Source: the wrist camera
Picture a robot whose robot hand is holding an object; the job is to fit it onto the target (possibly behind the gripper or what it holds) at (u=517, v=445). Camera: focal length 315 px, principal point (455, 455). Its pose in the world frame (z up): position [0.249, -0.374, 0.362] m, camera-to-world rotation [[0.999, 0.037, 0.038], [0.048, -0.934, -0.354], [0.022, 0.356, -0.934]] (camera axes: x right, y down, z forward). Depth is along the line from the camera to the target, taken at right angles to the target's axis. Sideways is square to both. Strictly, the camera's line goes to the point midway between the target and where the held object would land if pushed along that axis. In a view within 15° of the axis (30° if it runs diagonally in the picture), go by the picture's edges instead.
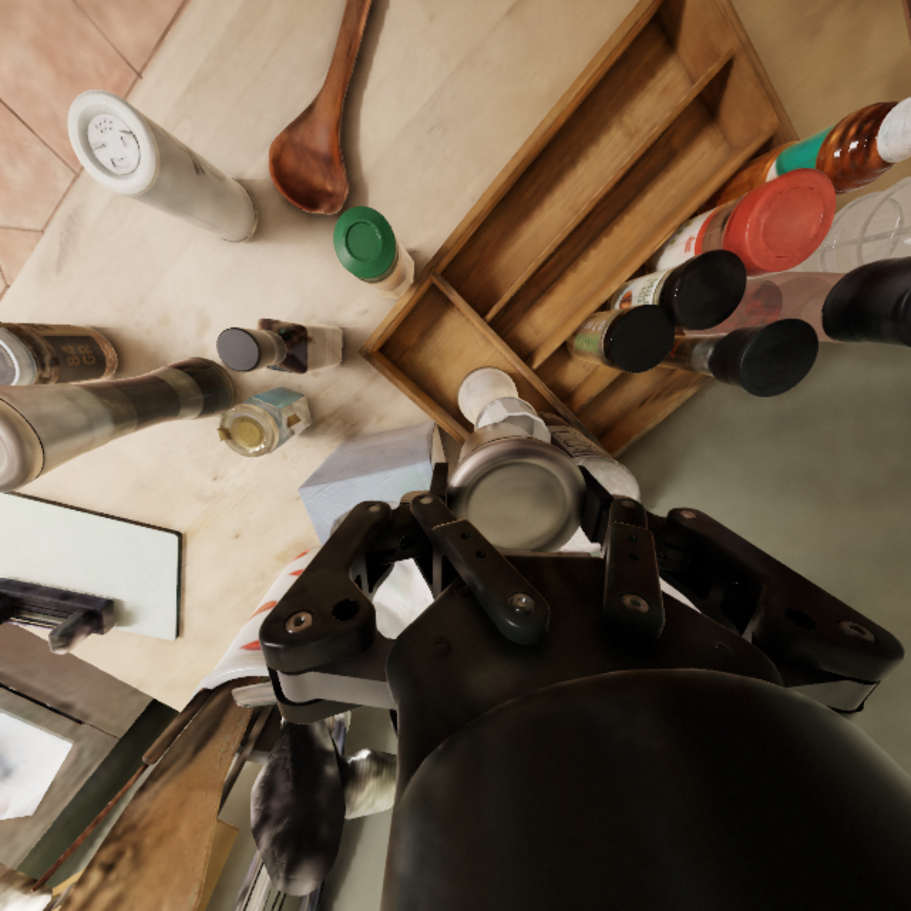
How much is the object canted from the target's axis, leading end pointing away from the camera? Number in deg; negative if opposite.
+1

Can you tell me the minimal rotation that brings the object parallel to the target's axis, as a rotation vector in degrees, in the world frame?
[0, 1, 0]

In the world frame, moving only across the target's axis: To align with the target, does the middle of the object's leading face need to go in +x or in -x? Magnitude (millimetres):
12 mm +x

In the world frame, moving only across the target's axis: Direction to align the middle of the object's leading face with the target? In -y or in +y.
+y

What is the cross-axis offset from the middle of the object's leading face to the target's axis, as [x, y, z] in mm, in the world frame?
[11.7, 8.6, 0.0]
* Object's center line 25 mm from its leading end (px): (504, 476)
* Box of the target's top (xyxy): [483, 412, 551, 476]
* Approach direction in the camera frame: [-0.02, -0.36, 0.93]
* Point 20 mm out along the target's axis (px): (524, 456)
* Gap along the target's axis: 4 mm
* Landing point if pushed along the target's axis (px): (497, 457)
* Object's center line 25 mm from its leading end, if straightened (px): (505, 476)
